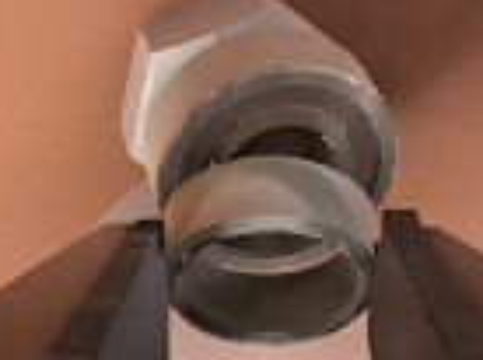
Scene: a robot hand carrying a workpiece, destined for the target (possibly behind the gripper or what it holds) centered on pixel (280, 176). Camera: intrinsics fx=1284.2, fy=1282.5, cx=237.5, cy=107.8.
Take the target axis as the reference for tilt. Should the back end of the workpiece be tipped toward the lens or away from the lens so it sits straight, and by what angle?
Toward the lens, 10°
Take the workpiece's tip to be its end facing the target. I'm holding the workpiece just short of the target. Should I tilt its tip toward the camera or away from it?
Away from the camera.
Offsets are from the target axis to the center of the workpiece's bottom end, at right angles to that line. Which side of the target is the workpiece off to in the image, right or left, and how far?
Left, 2.4 mm
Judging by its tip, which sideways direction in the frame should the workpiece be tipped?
Left
